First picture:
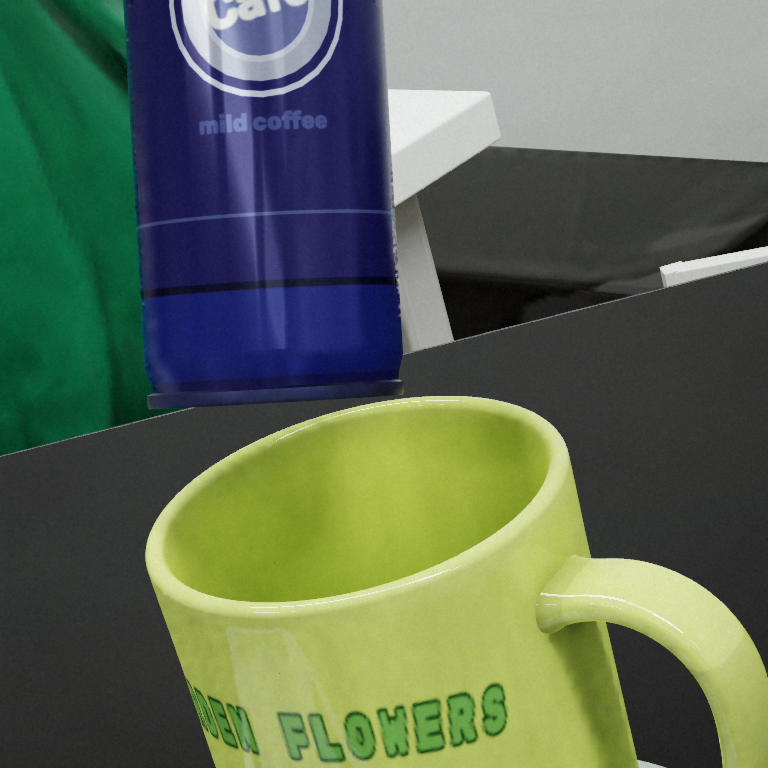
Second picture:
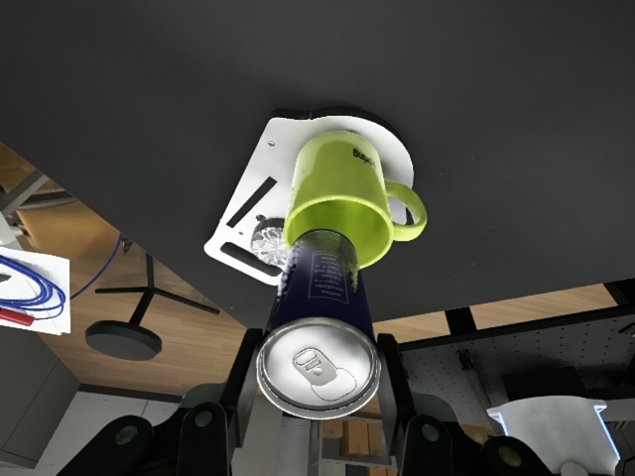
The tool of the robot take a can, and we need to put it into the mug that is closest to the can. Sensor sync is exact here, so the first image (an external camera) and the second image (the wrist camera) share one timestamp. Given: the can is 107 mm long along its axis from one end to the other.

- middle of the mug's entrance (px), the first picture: (353, 494)
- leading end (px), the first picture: (276, 401)
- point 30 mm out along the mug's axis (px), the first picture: (314, 357)
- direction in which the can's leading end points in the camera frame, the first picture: [0.06, 1.00, 0.00]
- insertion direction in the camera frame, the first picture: [0.24, 0.89, 0.39]
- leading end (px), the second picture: (322, 260)
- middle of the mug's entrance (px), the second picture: (337, 239)
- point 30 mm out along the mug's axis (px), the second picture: (337, 270)
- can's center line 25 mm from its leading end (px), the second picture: (322, 276)
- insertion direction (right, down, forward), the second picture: [0.05, -0.73, 0.68]
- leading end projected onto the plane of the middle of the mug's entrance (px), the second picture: (323, 238)
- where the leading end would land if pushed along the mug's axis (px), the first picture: (303, 496)
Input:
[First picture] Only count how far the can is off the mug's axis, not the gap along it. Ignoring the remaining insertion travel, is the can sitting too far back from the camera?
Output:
Yes.
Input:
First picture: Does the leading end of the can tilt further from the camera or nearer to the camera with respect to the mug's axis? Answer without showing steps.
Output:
nearer
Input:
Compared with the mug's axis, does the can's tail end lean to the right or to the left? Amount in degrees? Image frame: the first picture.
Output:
13° right
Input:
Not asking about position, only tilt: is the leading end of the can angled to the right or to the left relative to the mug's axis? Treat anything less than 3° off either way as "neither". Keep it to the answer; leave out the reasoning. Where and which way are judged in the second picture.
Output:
neither
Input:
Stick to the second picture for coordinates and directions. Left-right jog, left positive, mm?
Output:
-11.0 mm
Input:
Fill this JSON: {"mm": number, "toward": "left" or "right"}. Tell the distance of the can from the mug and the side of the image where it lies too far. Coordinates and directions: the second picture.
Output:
{"mm": 11.0, "toward": "left"}
